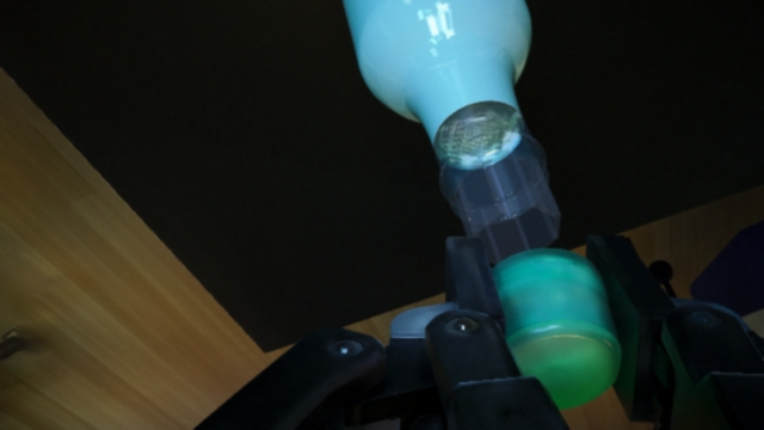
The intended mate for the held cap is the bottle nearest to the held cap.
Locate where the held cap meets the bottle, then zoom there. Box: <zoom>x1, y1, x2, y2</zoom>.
<zoom>420, 100, 730, 410</zoom>
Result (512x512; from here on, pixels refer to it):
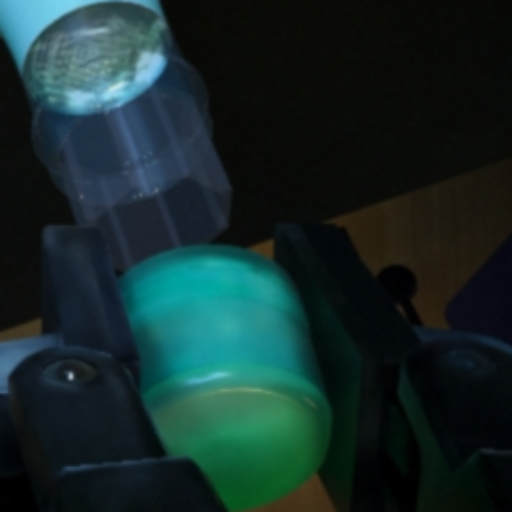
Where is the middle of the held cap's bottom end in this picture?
[196, 320]
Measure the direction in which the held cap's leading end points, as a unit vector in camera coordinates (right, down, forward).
[-0.01, -0.63, 0.77]
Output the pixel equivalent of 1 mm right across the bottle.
7.7
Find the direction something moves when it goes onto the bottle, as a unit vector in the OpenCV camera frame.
[-0.18, -0.74, 0.65]
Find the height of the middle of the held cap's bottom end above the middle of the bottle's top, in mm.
15.8 mm
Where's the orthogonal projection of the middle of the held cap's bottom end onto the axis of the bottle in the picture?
[195, 321]
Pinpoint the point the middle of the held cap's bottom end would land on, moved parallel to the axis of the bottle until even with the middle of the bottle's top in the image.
[159, 223]
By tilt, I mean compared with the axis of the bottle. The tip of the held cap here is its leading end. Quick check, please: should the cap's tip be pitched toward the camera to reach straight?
Yes
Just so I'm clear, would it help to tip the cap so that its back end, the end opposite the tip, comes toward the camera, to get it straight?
No
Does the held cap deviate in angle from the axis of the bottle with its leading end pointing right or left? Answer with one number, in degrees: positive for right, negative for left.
6
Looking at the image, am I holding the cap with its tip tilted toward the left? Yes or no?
No
